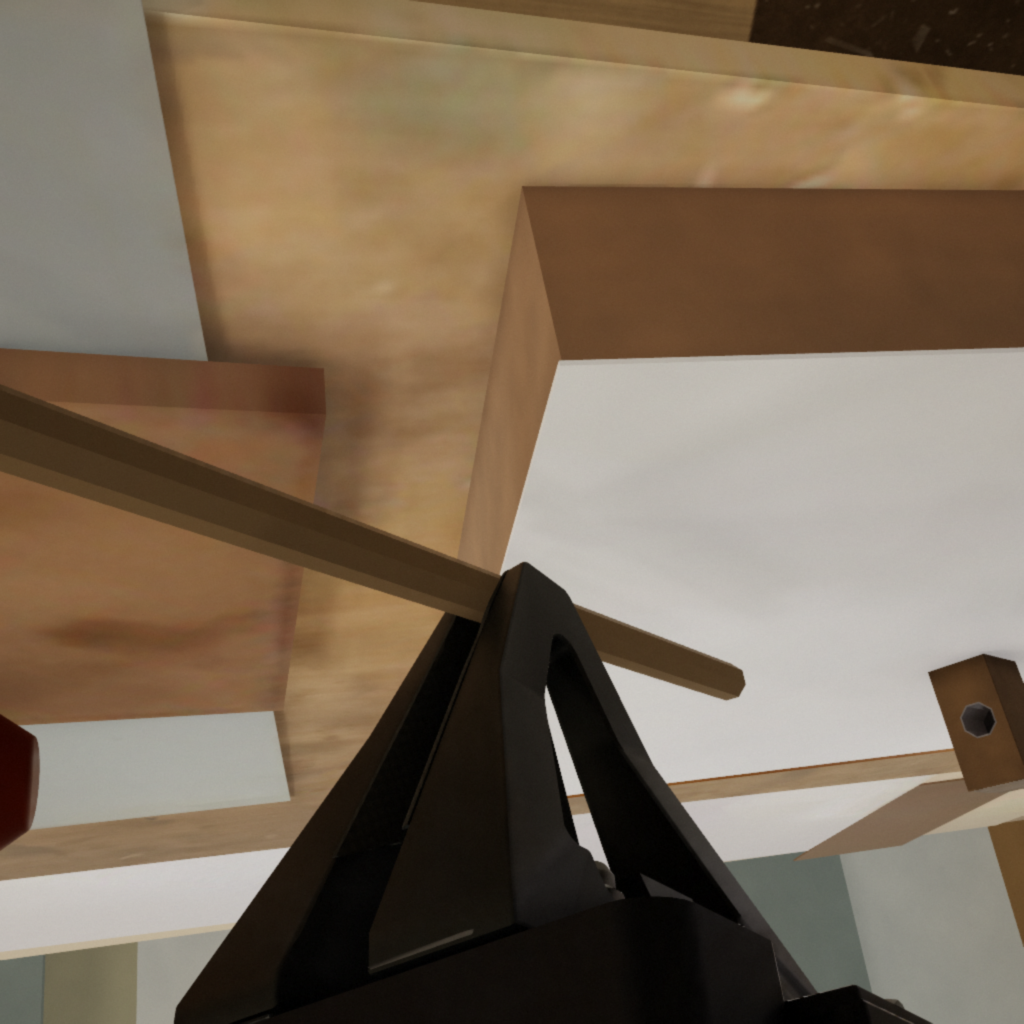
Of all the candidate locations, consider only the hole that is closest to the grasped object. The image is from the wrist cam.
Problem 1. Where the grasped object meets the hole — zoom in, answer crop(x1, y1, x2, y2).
crop(454, 454, 1024, 1024)
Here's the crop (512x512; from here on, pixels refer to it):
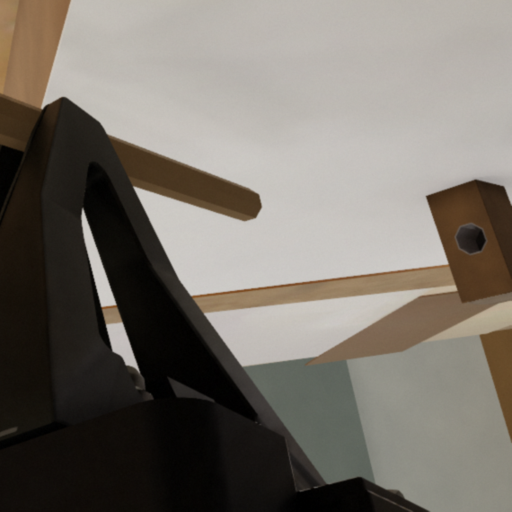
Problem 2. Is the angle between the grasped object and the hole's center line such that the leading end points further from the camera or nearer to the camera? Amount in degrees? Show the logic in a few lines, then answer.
If it were straight, the grasped object would be seen about 38° from end-on
It's seen about 28° from end-on
Its tail end leans 38 - 28 = 10° nearer to the camera, so its leading end points further from the camera
So: further, 10°
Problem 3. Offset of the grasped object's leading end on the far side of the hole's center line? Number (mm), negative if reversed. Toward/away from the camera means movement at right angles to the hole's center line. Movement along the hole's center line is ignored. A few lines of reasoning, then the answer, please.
Leading end at (246, 204), hole at (470, 238)
Gap along the axis ≈ 125.3 mm
Pushed straight in, it lands at (461, 237)
Its miss has a component of 9.0 px further from the camera
Scale that way ≈ 2.8 px/mm
Offset = 9.0 / 2.8 = 3.2 mm
So: 3.2
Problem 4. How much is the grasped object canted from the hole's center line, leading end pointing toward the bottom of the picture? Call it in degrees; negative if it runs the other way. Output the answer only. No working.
5
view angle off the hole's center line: 25°
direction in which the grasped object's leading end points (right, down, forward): [0.63, 0.30, 0.72]
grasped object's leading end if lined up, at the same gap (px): (256, 206)
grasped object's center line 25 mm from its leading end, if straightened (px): (185, 195)
